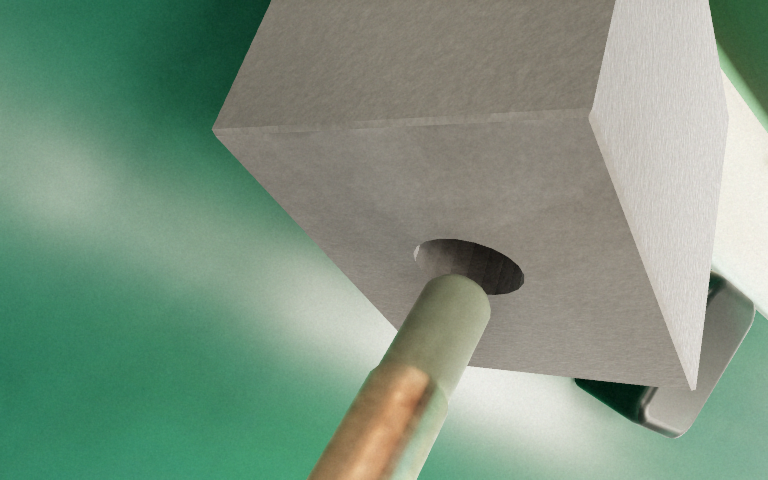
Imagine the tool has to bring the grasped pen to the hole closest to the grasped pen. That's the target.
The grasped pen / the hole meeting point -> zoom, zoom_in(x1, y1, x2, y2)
zoom_in(290, 130, 640, 480)
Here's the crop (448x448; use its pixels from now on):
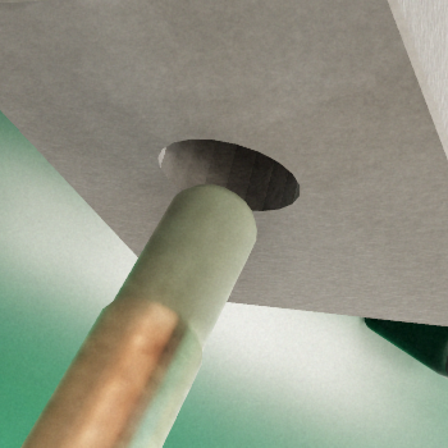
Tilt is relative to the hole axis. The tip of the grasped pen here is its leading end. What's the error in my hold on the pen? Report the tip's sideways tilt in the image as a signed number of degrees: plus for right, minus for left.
10°
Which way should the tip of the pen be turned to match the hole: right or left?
Left
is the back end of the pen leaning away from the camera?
no
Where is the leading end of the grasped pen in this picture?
[217, 214]
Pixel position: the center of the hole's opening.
[228, 176]
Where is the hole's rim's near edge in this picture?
[237, 144]
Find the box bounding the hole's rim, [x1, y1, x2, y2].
[158, 139, 299, 211]
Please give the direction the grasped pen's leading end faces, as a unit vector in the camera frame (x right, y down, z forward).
[0.41, -0.60, 0.68]
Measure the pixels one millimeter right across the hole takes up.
9.3
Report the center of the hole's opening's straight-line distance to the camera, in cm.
11.5 cm
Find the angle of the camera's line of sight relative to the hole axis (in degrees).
64 degrees
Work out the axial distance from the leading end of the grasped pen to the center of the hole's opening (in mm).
4.5 mm
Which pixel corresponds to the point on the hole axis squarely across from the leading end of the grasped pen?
[218, 213]
